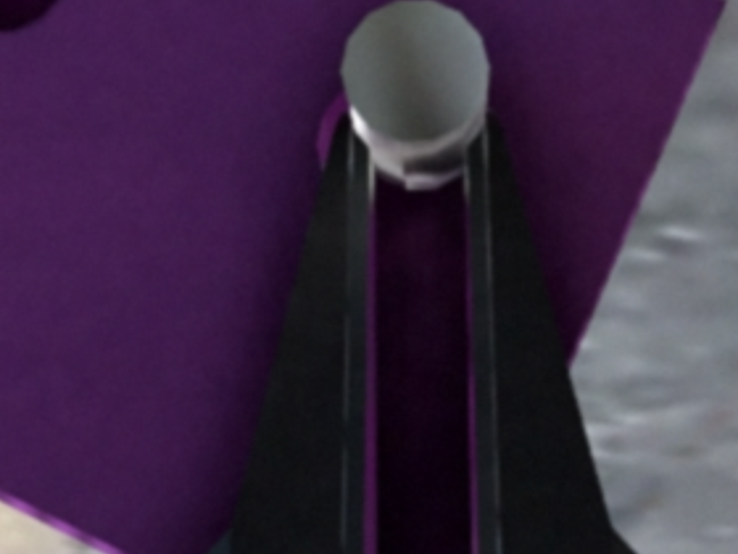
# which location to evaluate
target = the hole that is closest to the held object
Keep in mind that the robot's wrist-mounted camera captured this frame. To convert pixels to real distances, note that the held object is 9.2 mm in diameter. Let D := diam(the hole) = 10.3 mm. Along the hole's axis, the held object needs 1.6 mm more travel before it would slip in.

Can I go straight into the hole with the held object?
No. Move the held object 2 mm to the left and 1 mm toward the bottom of the picture. Then push it straight in.

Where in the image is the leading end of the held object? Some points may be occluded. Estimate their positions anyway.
(419, 126)

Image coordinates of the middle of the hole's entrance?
(388, 143)

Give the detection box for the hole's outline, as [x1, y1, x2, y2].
[317, 74, 459, 213]

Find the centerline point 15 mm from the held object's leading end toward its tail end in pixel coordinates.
(415, 79)

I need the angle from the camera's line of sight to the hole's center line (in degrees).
10°

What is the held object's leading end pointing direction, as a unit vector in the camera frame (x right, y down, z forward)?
[0.04, 0.28, 0.96]

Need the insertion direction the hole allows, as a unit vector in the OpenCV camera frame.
[0.03, 0.27, 0.96]

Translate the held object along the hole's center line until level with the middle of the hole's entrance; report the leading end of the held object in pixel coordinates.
(419, 130)

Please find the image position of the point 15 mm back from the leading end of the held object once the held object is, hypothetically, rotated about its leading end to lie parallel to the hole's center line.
(420, 81)
